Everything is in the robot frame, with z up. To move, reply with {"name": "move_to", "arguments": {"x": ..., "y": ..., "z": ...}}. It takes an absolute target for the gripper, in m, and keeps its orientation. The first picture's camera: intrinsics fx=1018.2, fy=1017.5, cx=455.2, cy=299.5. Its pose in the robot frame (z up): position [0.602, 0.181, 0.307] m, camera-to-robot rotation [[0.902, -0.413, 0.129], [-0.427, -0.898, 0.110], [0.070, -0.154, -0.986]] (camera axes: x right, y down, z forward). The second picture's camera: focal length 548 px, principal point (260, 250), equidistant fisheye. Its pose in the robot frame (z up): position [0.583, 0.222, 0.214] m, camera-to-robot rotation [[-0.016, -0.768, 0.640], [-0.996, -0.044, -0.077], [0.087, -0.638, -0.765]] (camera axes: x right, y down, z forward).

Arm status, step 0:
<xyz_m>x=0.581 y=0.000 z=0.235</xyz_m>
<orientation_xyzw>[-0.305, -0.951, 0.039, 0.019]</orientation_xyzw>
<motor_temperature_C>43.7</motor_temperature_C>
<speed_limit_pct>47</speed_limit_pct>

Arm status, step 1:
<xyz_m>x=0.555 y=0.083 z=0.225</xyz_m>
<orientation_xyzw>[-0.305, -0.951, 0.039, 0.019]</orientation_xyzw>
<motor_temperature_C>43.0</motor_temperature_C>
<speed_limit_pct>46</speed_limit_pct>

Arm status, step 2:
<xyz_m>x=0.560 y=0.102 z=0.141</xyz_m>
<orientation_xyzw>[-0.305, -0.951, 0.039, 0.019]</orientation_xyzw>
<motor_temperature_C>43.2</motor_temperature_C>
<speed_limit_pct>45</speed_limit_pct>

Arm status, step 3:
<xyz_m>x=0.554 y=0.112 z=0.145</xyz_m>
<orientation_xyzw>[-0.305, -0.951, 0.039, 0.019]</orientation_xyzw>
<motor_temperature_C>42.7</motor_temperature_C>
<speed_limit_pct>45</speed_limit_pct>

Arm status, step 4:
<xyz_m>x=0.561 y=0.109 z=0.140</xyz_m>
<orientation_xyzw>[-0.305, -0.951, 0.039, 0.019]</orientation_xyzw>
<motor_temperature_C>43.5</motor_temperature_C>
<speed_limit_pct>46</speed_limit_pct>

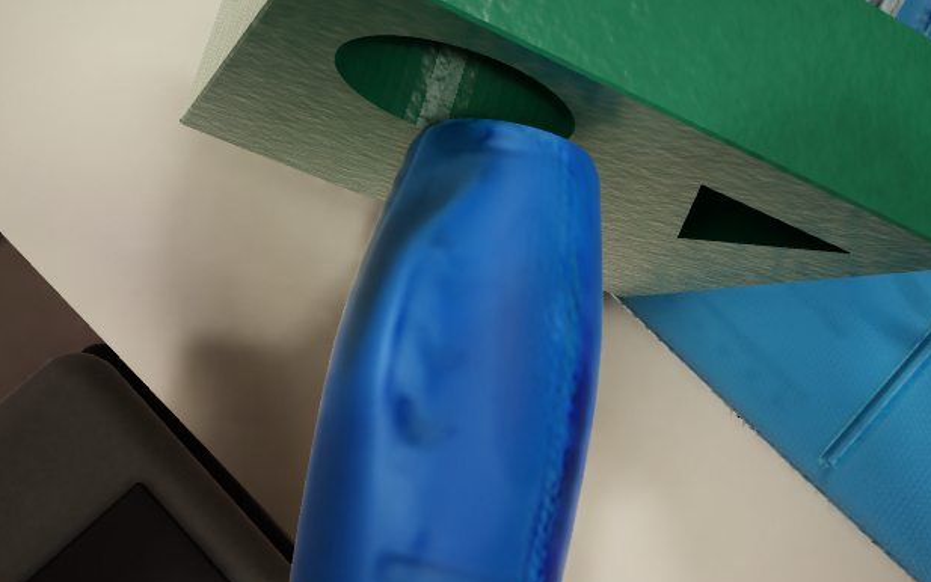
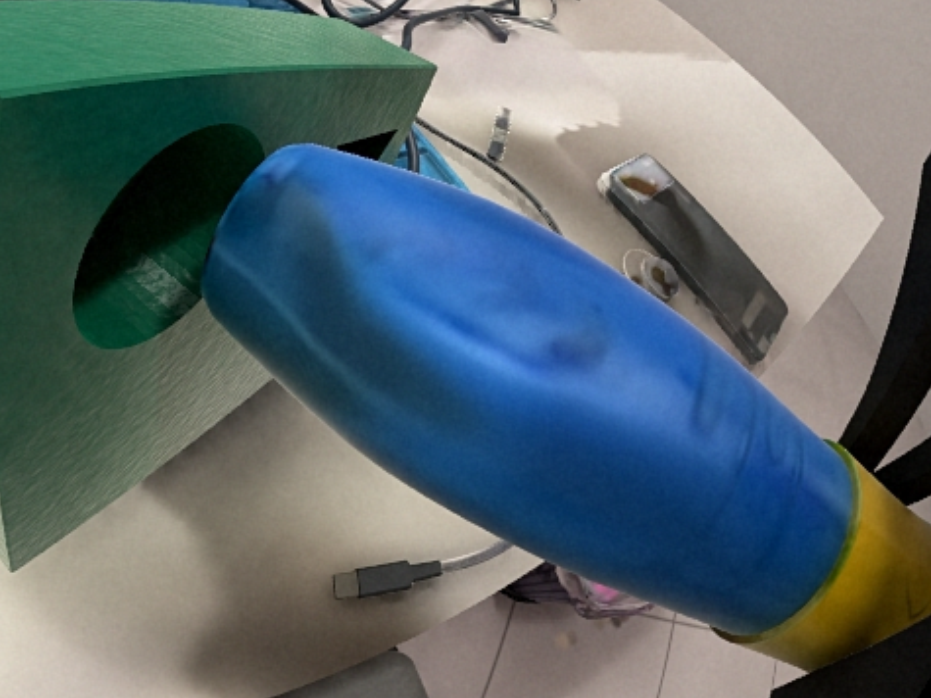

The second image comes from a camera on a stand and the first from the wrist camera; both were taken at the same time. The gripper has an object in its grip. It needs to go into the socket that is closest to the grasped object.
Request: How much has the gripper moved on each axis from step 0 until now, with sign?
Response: x=-0.020 y=0.109 z=-0.095
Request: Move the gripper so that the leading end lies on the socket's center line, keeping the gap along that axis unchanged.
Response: {"name": "move_to", "arguments": {"x": 0.553, "y": 0.116, "z": 0.139}}
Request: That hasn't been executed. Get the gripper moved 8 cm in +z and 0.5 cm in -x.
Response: {"name": "move_to", "arguments": {"x": 0.556, "y": 0.109, "z": 0.220}}
